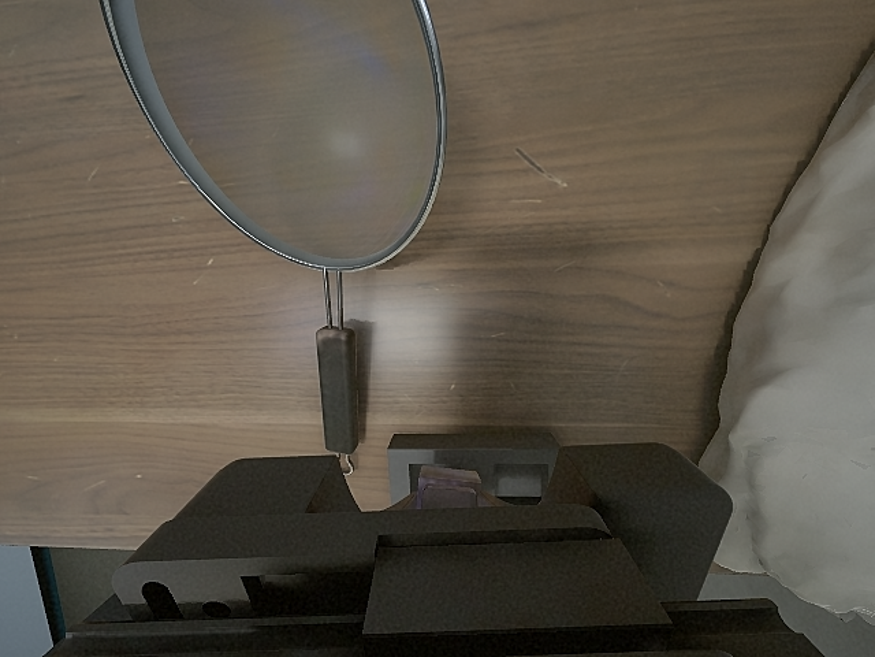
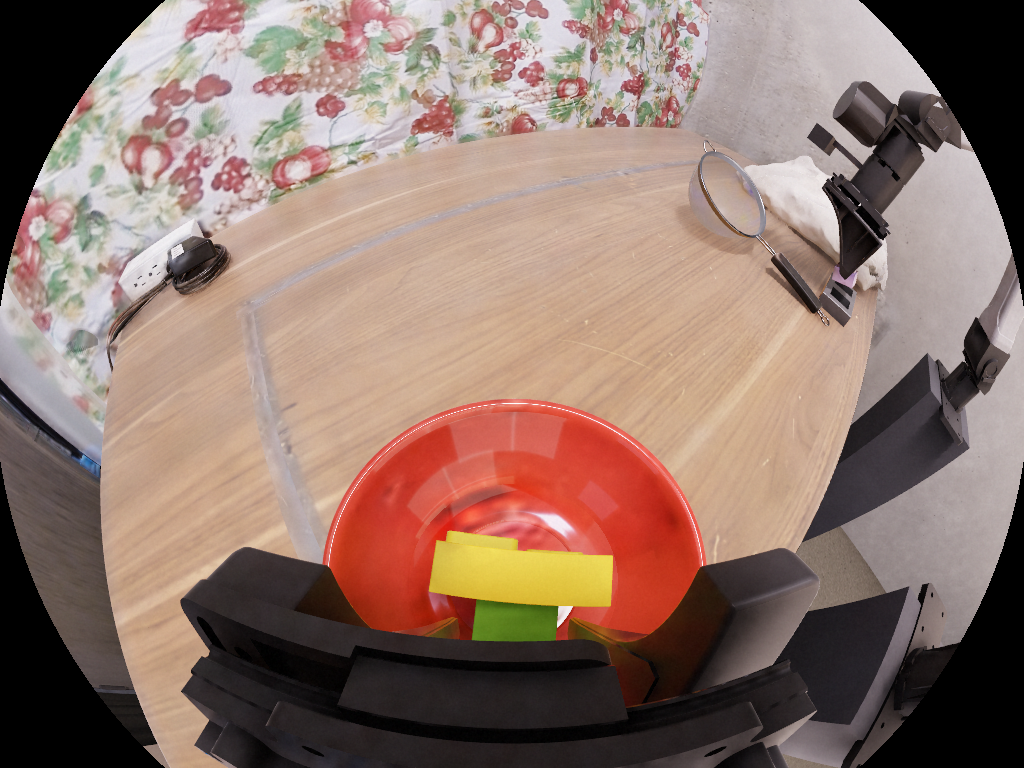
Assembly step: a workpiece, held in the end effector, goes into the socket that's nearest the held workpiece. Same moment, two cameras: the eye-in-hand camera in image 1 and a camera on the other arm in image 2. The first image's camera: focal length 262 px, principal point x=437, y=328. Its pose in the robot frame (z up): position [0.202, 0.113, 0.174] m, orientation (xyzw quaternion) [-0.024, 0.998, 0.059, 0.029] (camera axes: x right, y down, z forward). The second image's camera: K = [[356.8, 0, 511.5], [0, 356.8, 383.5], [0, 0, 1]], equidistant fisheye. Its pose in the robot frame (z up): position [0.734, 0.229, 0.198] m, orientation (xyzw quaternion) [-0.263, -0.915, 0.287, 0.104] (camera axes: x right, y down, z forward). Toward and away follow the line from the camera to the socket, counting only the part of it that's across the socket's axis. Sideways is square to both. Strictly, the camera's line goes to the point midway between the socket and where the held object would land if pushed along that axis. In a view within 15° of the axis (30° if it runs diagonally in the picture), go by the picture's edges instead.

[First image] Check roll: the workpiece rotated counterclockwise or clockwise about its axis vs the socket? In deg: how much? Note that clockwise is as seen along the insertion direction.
7° clockwise

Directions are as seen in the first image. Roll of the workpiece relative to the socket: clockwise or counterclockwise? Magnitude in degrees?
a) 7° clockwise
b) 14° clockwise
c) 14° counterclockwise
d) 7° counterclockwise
a

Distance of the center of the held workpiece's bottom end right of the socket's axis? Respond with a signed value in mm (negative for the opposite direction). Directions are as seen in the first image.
7.1

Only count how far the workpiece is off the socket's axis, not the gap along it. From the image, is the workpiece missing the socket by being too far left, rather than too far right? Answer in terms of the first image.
No

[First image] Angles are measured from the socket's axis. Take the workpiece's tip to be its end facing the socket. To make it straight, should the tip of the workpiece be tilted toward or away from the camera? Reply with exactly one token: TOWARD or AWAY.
TOWARD

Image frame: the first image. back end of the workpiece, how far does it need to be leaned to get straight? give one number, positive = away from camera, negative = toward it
+20°

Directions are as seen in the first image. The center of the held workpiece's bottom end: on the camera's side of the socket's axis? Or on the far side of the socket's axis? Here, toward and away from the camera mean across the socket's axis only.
camera's side

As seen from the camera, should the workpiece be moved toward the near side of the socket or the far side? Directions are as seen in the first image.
far
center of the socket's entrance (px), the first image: x=435, y=488
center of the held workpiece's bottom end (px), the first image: x=446, y=499
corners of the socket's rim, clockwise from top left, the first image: x=408, y=463, x=461, y=463, x=462, y=512, x=411, y=511
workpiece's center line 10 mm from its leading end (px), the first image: x=447, y=506
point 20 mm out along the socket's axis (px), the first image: x=433, y=513
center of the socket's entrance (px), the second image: x=840, y=297
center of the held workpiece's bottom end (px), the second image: x=843, y=281
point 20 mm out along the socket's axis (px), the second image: x=848, y=287
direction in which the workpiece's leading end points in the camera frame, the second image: [0.12, 0.79, 0.60]
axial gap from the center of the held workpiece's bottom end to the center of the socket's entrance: 19.6 mm
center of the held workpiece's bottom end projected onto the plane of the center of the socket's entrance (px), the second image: x=836, y=292
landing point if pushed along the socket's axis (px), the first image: x=447, y=475
